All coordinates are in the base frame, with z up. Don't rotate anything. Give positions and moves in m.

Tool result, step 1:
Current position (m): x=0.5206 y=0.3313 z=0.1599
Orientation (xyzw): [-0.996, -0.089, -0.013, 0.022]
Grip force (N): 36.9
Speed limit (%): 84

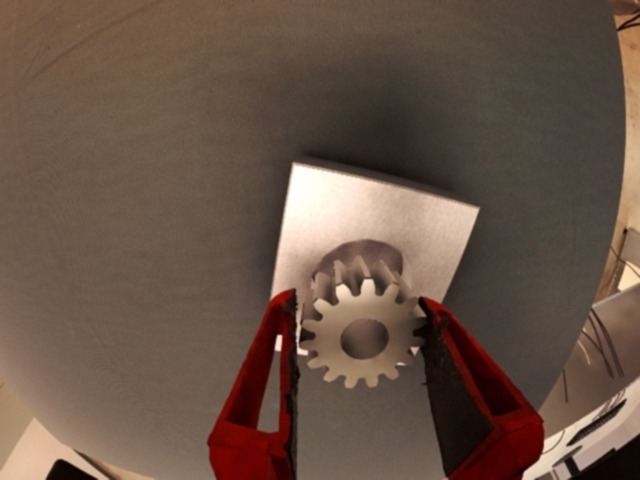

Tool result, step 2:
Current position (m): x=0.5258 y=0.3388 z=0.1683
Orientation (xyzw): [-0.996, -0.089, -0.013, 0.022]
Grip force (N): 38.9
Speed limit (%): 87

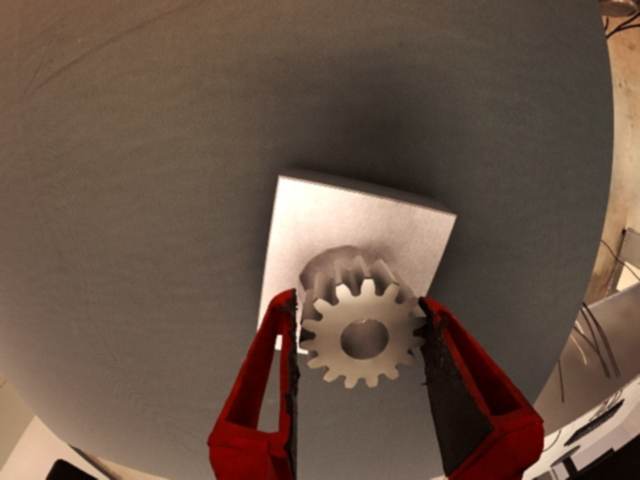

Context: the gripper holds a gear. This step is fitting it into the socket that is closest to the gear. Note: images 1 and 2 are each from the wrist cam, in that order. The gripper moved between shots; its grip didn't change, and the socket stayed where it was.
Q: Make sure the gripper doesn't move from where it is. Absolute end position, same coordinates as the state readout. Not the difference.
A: x=0.5258 y=0.3388 z=0.1683
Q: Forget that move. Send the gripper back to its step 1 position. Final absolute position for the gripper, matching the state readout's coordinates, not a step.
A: x=0.5206 y=0.3313 z=0.1599
